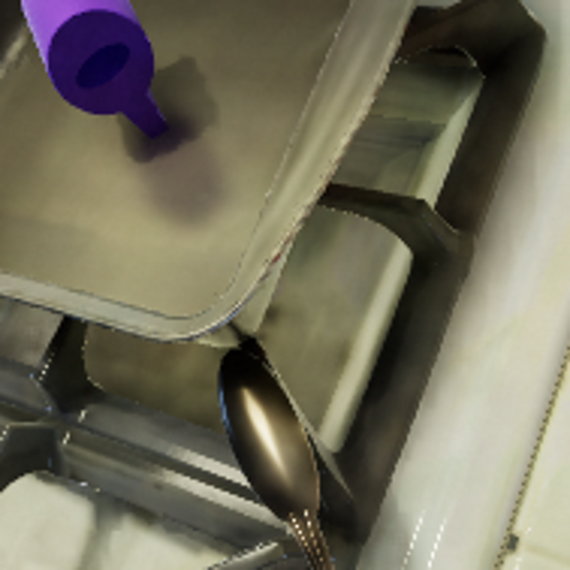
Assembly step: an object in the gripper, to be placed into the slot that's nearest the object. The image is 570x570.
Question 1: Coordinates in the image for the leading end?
[229, 350]
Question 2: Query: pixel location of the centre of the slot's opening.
[102, 66]
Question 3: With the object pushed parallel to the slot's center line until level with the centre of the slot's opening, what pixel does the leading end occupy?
[115, 94]
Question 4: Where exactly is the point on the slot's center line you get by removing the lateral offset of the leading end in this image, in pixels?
[221, 331]
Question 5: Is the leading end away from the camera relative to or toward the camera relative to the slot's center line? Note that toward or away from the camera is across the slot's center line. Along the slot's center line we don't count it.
Away
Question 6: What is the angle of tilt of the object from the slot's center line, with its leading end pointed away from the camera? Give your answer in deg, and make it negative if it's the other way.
-3
